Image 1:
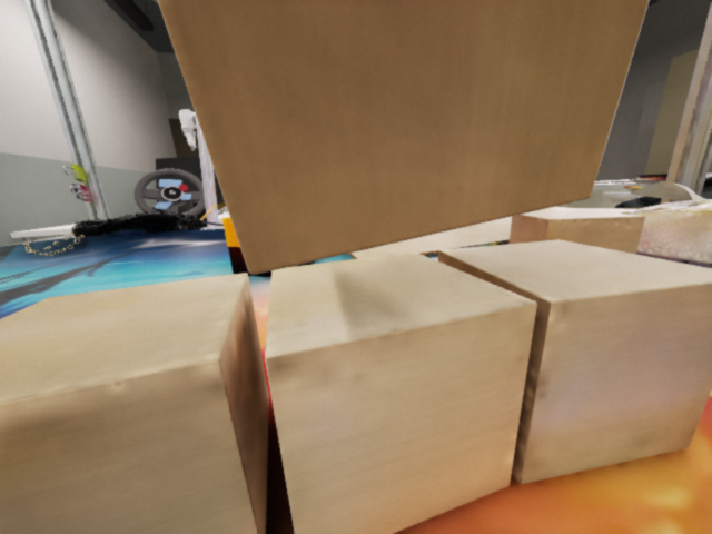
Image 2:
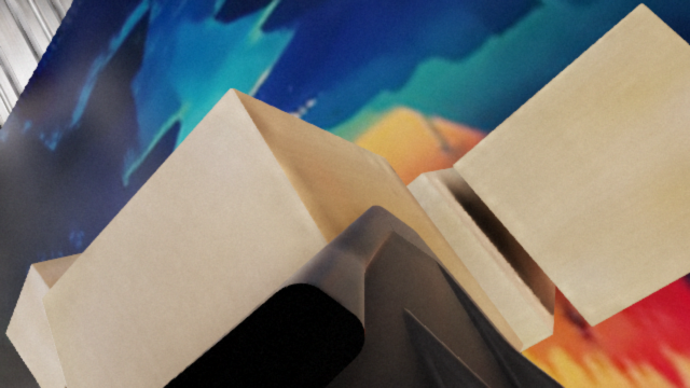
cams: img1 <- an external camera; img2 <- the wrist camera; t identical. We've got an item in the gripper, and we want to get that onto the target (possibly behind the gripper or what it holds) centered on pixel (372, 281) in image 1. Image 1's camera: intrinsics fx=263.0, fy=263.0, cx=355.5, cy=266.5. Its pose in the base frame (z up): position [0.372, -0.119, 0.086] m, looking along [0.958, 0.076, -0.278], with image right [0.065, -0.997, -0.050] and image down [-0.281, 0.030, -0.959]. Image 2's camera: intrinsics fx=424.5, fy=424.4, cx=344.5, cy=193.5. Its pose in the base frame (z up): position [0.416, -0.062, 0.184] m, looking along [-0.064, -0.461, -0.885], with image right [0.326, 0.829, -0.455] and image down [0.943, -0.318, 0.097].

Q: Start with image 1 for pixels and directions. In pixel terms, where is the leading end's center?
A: (378, 197)

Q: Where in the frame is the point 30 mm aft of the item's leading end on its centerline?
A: (368, 41)

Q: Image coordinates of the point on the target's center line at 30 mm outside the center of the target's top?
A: (369, 175)

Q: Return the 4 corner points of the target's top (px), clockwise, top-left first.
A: (270, 268), (415, 251), (540, 302), (262, 358)

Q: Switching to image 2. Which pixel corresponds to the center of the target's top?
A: (409, 302)

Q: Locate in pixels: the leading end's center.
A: (362, 305)

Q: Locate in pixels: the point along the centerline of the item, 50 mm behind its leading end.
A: (231, 343)

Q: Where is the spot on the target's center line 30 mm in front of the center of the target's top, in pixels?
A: (371, 340)

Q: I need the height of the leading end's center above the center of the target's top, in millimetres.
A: 24 mm

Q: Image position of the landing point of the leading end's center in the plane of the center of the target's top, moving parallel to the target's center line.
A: (394, 280)

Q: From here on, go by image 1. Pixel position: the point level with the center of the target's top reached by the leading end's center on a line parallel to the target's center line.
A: (380, 290)

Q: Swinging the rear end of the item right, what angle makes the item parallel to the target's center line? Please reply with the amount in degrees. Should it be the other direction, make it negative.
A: 3

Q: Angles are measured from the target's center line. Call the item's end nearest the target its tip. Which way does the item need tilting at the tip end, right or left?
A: Left

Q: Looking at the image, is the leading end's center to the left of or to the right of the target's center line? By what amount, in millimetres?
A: Right, 2 mm

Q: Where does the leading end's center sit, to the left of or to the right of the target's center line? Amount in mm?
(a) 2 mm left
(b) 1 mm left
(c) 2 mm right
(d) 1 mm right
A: c

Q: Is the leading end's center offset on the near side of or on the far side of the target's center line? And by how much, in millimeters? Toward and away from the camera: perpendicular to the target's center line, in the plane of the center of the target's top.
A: Near side, 8 mm

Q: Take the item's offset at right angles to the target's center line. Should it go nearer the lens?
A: No

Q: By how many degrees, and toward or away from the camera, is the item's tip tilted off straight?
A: 11 degrees, away from the camera.

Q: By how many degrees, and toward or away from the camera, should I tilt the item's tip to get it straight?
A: 11 degrees, toward the camera.

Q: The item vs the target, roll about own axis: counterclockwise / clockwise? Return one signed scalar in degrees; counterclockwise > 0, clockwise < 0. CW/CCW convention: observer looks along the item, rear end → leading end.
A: 1
